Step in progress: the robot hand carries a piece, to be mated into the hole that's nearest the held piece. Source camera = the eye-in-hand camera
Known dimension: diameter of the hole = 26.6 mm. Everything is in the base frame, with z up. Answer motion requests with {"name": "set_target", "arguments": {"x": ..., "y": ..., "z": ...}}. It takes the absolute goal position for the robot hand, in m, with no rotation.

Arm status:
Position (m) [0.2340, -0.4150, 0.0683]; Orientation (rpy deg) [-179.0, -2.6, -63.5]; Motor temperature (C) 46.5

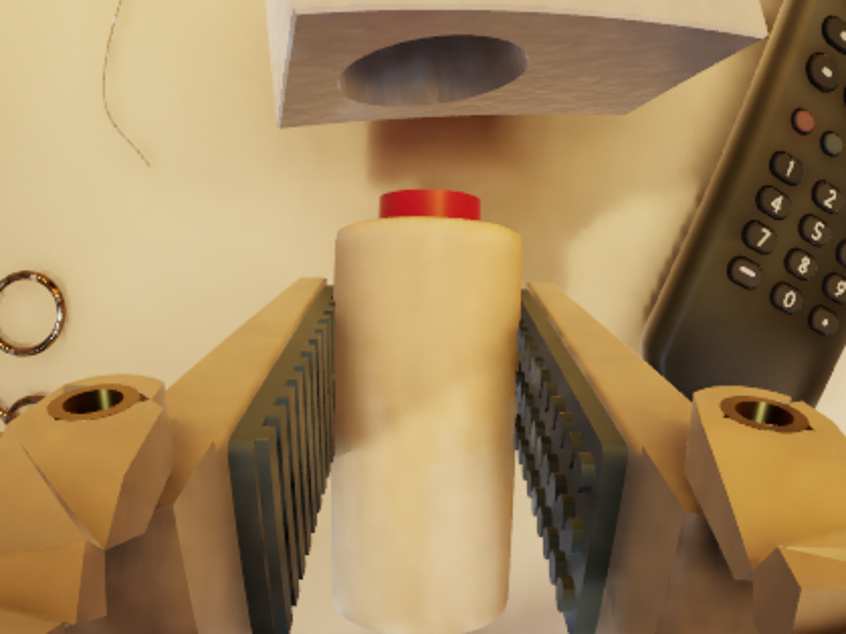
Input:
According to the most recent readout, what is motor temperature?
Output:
46.5 C
